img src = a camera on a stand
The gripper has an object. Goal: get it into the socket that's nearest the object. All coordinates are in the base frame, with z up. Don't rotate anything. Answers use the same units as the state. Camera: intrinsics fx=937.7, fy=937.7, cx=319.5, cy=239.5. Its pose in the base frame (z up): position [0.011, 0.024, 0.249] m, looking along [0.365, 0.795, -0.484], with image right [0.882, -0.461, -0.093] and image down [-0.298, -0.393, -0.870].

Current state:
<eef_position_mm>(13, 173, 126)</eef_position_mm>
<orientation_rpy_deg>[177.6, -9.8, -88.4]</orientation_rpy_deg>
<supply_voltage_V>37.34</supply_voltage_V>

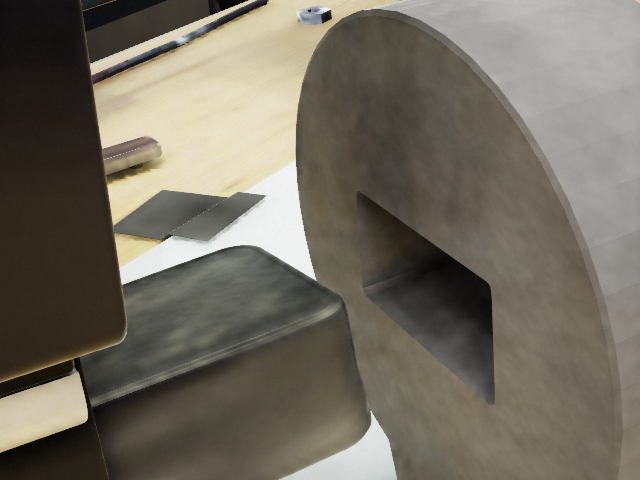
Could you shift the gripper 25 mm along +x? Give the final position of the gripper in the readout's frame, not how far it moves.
(38, 173, 126)
